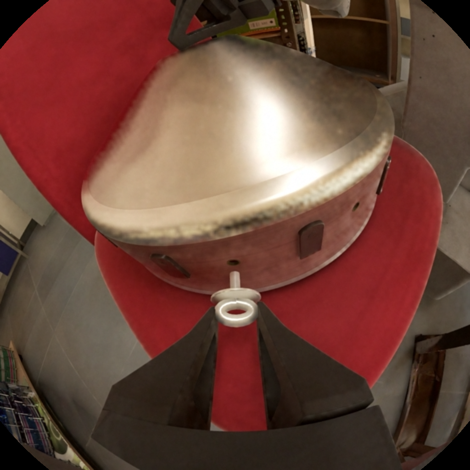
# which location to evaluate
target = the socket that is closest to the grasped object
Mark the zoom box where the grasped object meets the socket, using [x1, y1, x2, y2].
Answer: [180, 220, 280, 320]
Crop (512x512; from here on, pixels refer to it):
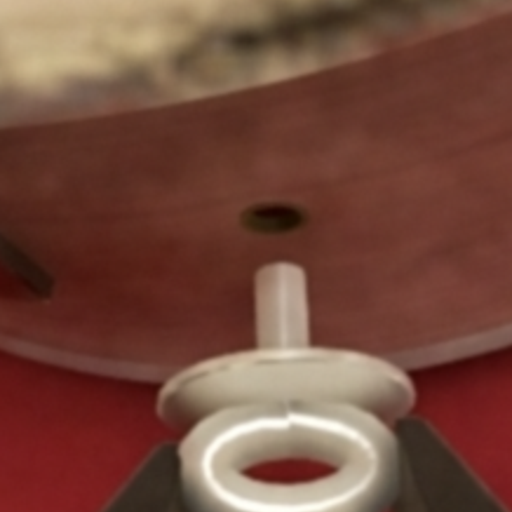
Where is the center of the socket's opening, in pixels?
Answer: x=274, y=220
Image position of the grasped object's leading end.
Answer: x=279, y=275
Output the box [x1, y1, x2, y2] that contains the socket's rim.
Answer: [246, 208, 302, 232]
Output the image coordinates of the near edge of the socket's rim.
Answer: x=273, y=208
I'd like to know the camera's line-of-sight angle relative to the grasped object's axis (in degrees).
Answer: 62°
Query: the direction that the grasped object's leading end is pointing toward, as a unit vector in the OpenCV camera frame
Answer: [-0.04, -0.77, 0.63]
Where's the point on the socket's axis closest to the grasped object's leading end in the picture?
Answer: x=277, y=265
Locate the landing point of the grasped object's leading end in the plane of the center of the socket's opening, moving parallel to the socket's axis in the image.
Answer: x=277, y=231
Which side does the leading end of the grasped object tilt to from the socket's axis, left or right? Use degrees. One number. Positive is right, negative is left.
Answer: +1
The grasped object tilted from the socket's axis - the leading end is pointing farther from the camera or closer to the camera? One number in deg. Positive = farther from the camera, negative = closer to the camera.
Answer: +6
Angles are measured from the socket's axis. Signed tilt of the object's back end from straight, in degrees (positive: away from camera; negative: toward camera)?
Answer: -6°
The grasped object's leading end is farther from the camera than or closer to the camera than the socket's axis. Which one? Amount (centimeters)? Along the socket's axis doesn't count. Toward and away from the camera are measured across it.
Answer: farther, 0.3 cm
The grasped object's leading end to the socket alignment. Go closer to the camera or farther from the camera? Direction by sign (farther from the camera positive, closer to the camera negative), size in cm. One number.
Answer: -0.3
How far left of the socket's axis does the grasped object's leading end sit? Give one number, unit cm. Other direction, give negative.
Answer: 0.0
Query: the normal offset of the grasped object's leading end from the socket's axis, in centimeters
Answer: 0.3 cm
